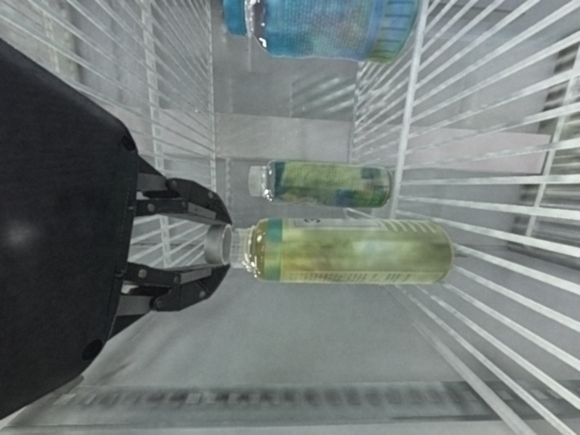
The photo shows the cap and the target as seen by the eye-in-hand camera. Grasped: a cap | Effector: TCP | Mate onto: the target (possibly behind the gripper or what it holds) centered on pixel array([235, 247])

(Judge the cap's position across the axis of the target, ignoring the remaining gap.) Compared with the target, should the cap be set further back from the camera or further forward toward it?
Further forward
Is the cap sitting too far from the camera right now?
Yes
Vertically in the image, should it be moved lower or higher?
Lower
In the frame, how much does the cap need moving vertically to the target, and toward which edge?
2.9 mm, toward the bottom edge
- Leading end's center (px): [227, 244]
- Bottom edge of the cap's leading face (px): [225, 265]
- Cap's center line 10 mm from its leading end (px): [217, 243]
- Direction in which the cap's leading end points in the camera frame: [1.00, 0.04, 0.08]
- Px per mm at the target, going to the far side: 0.3
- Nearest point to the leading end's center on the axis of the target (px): [220, 247]
